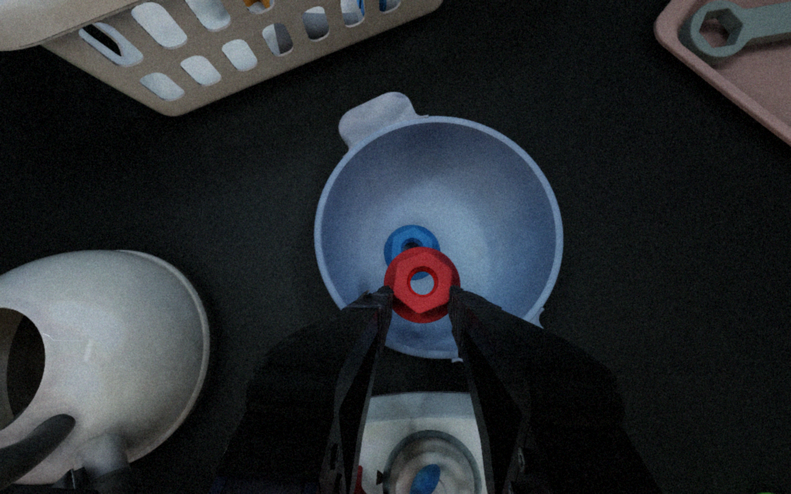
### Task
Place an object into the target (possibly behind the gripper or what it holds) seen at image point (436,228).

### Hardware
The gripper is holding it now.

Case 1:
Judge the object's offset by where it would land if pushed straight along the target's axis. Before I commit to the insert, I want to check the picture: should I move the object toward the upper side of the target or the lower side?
Move it toward the upper side in the picture.
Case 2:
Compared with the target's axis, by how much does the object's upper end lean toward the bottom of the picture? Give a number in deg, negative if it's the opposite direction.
-1
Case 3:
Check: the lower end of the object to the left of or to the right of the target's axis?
left
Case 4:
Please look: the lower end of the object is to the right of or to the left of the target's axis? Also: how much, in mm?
left, 7.6 mm
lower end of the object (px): (421, 284)
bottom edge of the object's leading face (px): (422, 323)
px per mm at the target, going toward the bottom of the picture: 2.0
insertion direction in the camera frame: [0.04, 0.19, 0.98]
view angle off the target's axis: 15°
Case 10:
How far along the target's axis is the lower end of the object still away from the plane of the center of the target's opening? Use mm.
Can't tell exactly when looking along the axis: about 0 to 14 mm. A look from the side would help.
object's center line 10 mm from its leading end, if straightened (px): (422, 282)
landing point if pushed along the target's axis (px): (421, 284)
